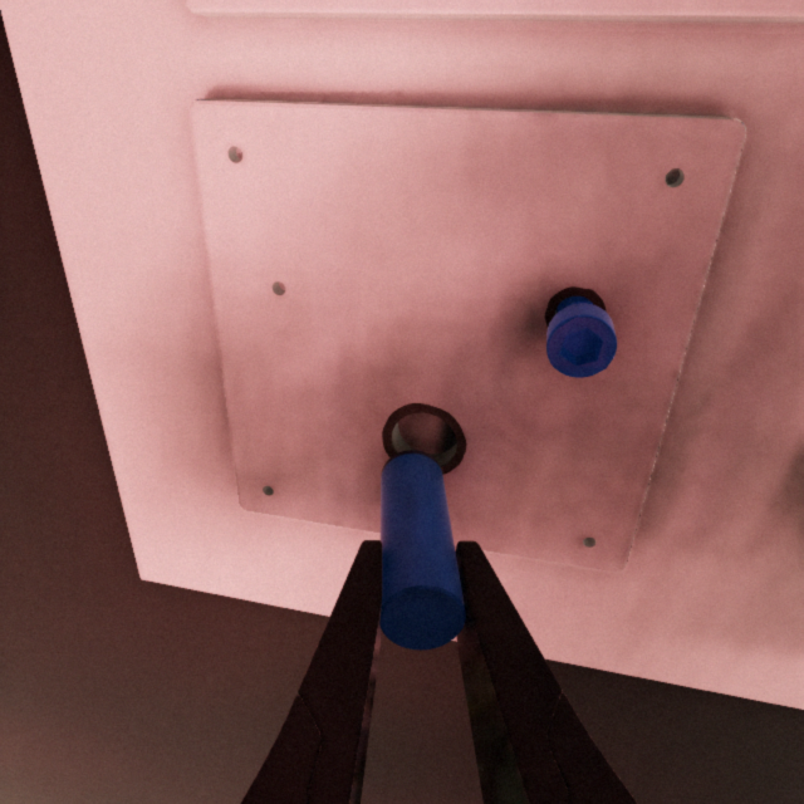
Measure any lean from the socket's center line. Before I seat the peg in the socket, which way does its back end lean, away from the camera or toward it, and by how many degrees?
Toward the camera, by 6 degrees.

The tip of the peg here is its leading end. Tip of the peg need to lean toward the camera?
Yes

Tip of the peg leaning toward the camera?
No

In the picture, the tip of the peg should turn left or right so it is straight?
right

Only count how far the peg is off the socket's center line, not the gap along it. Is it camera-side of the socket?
No.

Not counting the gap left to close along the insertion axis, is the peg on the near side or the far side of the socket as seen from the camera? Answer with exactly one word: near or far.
far
